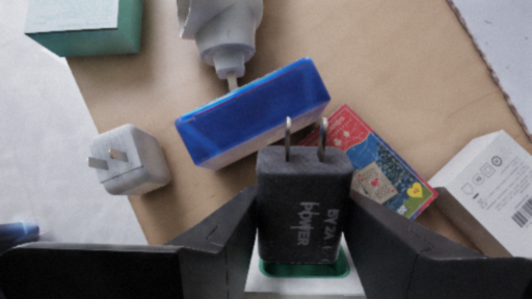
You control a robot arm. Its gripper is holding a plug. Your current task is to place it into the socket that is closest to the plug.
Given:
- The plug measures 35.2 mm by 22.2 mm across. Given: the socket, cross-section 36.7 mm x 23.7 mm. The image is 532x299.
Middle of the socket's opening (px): x=302, y=255
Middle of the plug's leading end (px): x=296, y=244
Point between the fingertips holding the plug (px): x=294, y=197
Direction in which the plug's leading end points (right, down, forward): [0.00, 0.89, 0.45]
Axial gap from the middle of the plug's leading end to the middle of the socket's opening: 5 mm
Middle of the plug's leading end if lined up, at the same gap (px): x=302, y=246
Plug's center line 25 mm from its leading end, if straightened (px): x=297, y=196
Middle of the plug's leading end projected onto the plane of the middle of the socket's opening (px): x=295, y=253

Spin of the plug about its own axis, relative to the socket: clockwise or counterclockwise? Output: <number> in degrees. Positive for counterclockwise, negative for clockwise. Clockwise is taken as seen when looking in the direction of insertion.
1

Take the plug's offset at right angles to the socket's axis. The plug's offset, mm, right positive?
-3 mm

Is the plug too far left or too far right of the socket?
left

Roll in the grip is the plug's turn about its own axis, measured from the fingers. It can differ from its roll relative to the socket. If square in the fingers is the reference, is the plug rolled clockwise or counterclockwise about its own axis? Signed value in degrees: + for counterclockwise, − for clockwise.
1

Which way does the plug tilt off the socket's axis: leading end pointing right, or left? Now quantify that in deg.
2 deg left

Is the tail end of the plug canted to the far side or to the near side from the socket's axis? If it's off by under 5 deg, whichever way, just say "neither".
Near side

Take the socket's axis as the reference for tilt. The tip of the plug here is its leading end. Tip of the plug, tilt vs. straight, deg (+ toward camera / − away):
-8°

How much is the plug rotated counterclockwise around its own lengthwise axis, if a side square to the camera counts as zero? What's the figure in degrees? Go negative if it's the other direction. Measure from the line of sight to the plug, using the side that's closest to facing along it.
9
